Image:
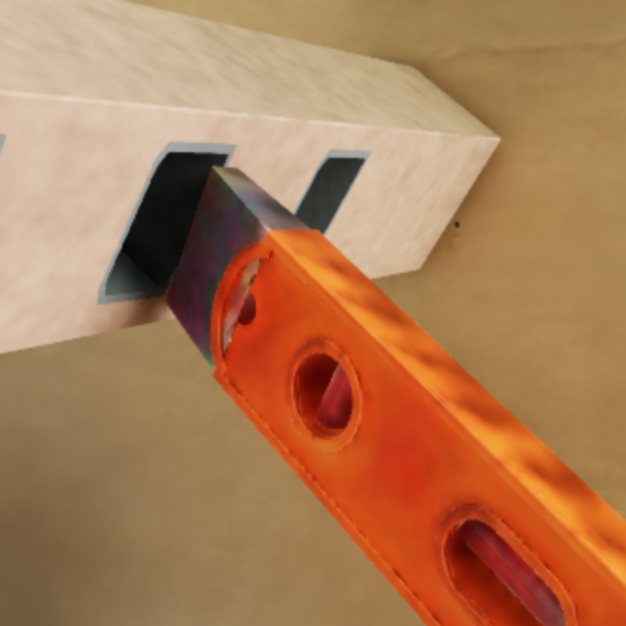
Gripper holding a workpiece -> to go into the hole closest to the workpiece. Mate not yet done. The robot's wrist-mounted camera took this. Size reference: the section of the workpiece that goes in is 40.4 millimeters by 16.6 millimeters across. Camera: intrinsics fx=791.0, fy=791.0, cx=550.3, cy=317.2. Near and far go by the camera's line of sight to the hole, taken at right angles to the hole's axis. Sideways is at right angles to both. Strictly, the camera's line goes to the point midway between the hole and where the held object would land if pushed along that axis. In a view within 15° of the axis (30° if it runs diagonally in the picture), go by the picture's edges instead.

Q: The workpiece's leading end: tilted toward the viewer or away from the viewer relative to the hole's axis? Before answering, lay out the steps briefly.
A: Leading end at x=198, y=234
50 mm back along its center line: x=317, y=355
If it were straight, that would be at x=335, y=362
The difference has a component of 14.0 px toward the viewer
At about 1.56 px/mm, that's 14.0 / 1.56 = 9.0 mm
Its tail end leans asin(9.0 / 50) = 10° that way, so its leading end points away from the viewer
Answer: away
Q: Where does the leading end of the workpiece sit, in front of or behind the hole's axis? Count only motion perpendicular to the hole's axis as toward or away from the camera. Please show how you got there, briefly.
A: Leading end at x=198, y=234, hole at x=164, y=225
Gap along the axis ≈ 4.8 mm
Pushed straight in, it lands at x=186, y=222
Its miss has a component of 11.7 px away from the viewer
Scale that way ≈ 2.43 px/mm
Offset = 11.7 / 2.43 = 4.8 mm
Answer: behind
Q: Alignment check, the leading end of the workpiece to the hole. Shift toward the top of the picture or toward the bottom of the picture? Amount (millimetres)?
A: down, 4.3 mm
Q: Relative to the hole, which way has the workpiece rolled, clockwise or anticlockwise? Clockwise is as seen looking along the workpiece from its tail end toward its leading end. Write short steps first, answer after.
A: Across its leading end, its midline runs from x=175, y=297 to x=224, y=165
Matched to the hole, that would run from x=173, y=297 to x=226, y=165
So it's rolled about 2° anticlockwise
Answer: anticlockwise
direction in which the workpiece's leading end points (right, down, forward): [-0.71, -0.60, 0.37]
